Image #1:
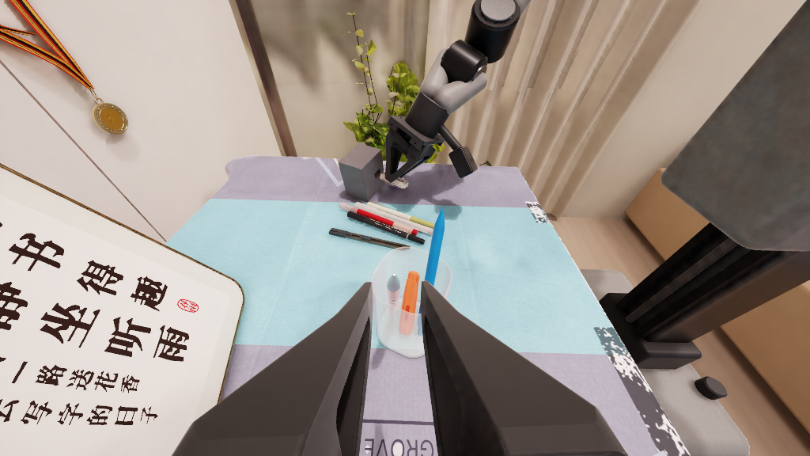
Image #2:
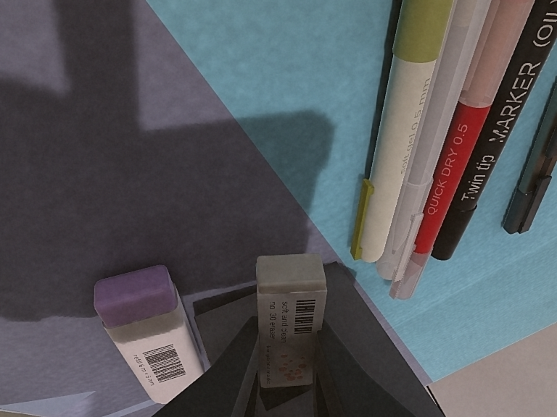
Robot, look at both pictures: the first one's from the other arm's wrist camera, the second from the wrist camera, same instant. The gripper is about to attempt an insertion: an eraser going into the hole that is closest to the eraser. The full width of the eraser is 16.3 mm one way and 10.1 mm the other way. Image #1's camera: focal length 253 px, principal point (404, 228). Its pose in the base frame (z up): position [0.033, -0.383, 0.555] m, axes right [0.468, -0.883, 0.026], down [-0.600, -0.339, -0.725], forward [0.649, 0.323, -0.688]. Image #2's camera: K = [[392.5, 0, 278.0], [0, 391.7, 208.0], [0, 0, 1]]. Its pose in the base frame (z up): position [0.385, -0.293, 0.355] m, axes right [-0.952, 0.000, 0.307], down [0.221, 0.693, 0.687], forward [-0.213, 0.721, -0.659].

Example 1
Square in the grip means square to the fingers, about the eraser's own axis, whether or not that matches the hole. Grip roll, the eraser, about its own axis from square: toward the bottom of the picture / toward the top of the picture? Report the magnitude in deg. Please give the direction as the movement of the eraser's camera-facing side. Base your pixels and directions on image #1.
6 deg down
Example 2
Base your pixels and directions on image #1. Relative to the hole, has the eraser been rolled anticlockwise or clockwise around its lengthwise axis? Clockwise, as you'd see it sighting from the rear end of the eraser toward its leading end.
Clockwise
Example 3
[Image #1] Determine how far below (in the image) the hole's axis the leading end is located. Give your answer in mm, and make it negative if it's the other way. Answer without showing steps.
-1.4
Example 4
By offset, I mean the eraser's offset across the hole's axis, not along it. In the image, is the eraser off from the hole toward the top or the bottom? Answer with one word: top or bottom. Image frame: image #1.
top
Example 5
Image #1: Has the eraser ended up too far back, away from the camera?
No
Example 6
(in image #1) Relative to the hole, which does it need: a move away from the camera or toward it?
away
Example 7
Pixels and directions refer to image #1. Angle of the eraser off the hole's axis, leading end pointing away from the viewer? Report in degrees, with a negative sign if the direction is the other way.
-1
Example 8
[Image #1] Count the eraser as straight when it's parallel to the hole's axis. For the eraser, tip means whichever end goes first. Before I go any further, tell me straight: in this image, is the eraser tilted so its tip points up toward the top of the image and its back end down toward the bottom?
Yes
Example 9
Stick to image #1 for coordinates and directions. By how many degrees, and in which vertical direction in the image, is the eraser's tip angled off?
5° up
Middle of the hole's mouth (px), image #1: (377, 174)
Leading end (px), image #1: (382, 174)
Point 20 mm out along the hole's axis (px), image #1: (387, 177)
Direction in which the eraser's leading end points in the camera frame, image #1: [-0.86, -0.42, 0.29]
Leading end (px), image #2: (285, 372)
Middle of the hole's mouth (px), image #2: (284, 379)
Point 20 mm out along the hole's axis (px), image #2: (285, 354)
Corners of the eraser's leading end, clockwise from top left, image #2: (260, 360), (307, 357), (311, 385), (261, 389)
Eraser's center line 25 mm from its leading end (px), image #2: (287, 329)
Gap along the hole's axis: 9.9 mm
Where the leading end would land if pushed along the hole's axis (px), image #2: (285, 384)
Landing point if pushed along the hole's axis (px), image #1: (377, 173)
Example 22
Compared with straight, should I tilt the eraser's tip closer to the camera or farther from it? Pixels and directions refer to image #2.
Farther from the camera.
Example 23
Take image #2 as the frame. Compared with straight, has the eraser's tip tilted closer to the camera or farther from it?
Closer to the camera.
